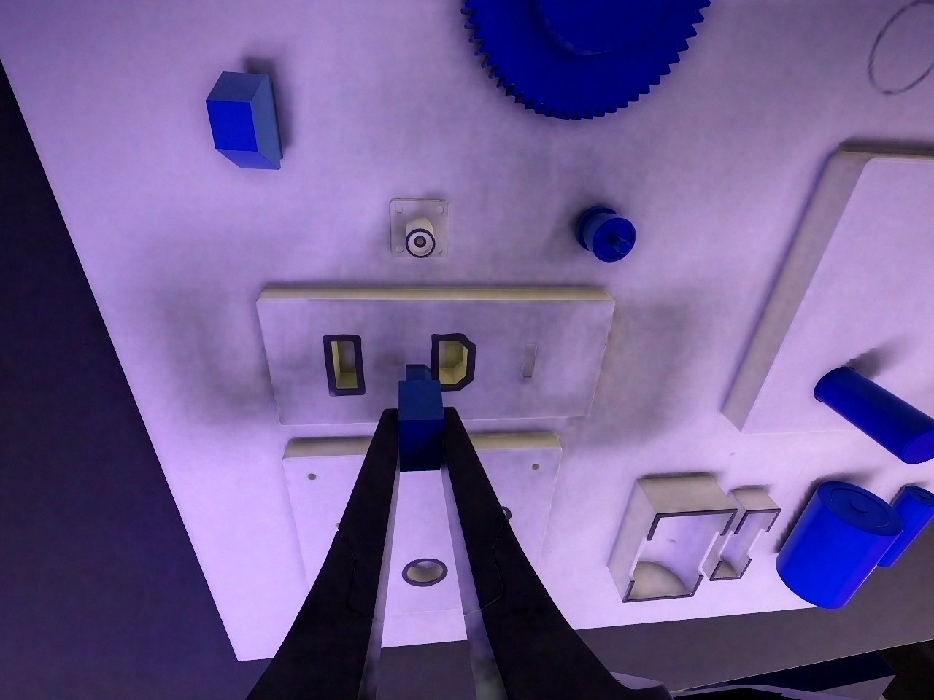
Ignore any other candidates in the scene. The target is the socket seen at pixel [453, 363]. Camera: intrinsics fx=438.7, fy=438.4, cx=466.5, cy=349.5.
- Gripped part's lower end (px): [417, 384]
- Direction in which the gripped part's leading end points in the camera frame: [-0.12, -0.59, 0.80]
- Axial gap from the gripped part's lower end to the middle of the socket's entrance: 11.7 mm
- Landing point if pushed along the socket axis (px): [417, 365]
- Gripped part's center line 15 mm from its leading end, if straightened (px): [418, 412]
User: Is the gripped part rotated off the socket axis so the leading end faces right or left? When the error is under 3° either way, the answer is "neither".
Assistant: neither
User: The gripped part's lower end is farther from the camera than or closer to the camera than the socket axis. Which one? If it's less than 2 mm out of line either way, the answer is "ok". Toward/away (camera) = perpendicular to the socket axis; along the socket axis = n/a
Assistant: ok
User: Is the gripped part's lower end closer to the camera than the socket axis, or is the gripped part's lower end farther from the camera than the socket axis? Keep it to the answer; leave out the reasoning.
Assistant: Closer
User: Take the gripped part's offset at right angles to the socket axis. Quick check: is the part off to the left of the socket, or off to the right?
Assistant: It's off to the left.
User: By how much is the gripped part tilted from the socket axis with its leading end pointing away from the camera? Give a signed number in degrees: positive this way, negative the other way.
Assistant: -6.3
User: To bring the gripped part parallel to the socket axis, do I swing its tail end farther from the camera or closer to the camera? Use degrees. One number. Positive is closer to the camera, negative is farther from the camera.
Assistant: +6.3
